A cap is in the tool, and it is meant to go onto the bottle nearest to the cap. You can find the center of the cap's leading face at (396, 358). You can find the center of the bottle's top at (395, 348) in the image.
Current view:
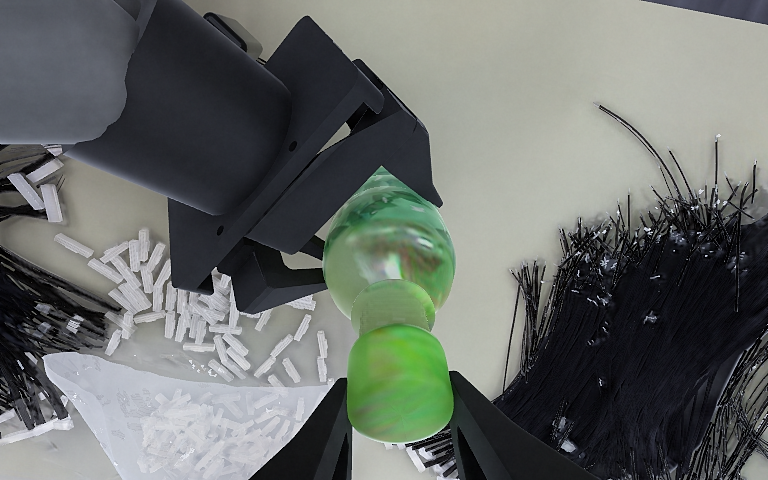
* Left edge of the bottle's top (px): (358, 350)
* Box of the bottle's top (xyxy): [358, 317, 432, 377]
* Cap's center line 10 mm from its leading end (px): (398, 385)
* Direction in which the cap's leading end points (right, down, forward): [-0.04, -0.51, 0.86]
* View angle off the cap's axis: 49°
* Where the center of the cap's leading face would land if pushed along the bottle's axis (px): (395, 346)
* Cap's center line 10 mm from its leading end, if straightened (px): (397, 382)
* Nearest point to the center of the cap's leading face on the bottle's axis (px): (396, 360)
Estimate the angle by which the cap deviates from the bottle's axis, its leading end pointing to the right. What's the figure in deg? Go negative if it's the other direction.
-1
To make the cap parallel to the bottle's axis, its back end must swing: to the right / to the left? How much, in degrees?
1° left
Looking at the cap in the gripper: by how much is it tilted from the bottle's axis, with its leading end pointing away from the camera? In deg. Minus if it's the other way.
-8
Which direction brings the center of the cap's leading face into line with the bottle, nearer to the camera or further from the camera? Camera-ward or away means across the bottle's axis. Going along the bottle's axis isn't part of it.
Further
